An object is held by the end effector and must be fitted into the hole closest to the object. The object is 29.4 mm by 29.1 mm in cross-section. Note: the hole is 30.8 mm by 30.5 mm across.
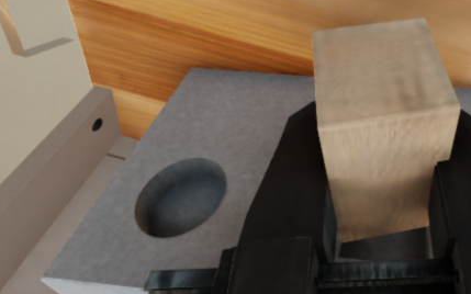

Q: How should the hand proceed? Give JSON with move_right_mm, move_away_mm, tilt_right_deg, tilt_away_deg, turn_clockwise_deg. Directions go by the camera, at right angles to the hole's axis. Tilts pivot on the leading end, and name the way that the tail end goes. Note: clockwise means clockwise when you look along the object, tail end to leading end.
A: {"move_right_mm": 1.8, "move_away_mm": -2.1, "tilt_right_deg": 0, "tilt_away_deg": 5, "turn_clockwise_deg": 16}
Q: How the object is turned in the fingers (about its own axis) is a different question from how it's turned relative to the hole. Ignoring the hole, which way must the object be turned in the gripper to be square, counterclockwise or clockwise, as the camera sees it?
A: It must be turned clockwise in the gripper.
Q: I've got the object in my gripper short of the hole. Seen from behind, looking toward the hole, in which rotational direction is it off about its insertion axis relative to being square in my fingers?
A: Counter-clockwise
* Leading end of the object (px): (380, 188)
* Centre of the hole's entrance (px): (385, 214)
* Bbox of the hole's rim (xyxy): [332, 170, 429, 266]
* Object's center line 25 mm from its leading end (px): (379, 149)
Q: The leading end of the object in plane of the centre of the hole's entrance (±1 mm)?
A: No
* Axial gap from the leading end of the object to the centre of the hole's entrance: 12.5 mm
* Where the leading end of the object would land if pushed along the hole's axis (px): (380, 208)
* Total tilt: 5 deg
